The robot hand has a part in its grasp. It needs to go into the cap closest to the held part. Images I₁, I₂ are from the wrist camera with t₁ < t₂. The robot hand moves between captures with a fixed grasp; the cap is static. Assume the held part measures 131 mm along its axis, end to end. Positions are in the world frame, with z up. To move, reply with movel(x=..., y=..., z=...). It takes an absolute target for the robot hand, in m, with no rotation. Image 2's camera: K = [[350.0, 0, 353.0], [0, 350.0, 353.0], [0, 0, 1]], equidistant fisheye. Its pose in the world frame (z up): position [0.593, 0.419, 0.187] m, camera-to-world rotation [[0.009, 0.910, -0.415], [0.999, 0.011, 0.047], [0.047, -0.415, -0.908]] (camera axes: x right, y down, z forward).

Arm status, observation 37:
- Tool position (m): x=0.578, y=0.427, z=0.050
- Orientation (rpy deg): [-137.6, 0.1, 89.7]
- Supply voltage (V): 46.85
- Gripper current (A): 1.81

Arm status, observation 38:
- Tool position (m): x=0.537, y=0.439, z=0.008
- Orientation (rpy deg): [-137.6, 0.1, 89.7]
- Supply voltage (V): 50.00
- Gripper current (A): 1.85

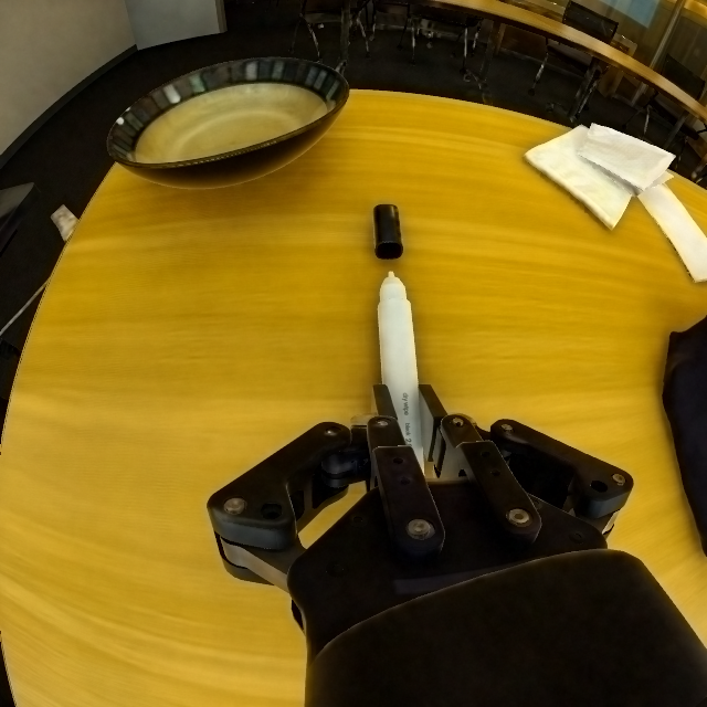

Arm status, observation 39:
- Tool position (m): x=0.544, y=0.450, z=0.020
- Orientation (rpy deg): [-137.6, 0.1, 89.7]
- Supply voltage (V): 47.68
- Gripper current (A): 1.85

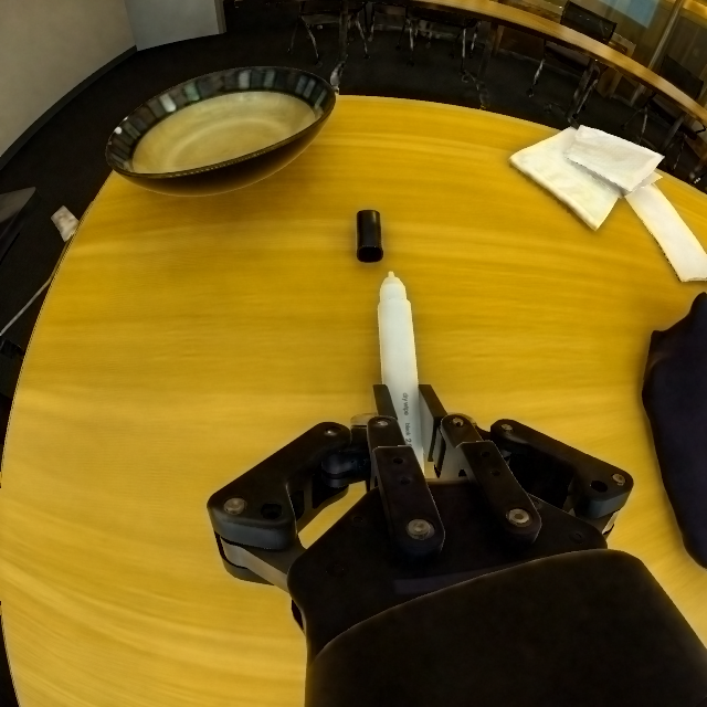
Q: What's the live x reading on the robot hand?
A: 0.544 m
